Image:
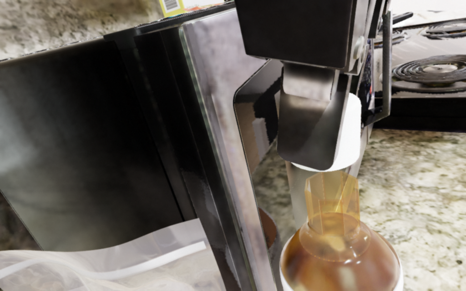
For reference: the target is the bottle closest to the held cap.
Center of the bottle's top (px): (330, 184)
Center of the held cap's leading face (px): (322, 153)
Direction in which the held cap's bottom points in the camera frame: [0.21, 0.87, 0.44]
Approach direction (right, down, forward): [0.22, 0.87, 0.44]
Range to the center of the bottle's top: 14.5 cm
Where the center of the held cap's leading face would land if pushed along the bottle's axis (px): (325, 186)

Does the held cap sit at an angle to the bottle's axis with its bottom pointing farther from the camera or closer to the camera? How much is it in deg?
0°

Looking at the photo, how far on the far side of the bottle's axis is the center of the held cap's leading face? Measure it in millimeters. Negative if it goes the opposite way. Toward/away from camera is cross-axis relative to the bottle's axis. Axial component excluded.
-1.2

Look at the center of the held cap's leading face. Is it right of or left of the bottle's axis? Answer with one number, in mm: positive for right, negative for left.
-2.4

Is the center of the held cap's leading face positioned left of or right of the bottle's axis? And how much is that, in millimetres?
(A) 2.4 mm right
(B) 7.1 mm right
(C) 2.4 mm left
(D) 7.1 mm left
C
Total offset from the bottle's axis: 2.7 mm
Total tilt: 1°
